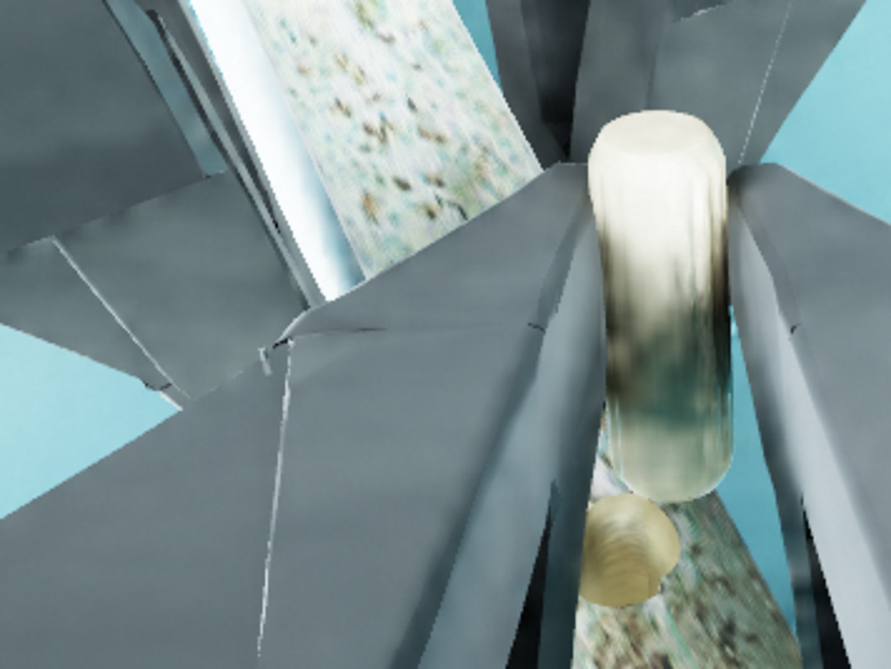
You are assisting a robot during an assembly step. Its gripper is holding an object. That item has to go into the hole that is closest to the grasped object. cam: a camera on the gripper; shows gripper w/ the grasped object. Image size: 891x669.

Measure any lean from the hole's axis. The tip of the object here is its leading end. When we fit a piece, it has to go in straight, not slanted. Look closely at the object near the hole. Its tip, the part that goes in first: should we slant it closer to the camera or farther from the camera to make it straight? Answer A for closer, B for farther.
B
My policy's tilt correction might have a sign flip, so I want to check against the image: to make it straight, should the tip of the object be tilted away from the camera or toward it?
The tip should be tilted away from the camera.
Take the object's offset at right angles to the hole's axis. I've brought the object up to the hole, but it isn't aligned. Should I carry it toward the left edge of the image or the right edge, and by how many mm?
The left edge, 4 mm
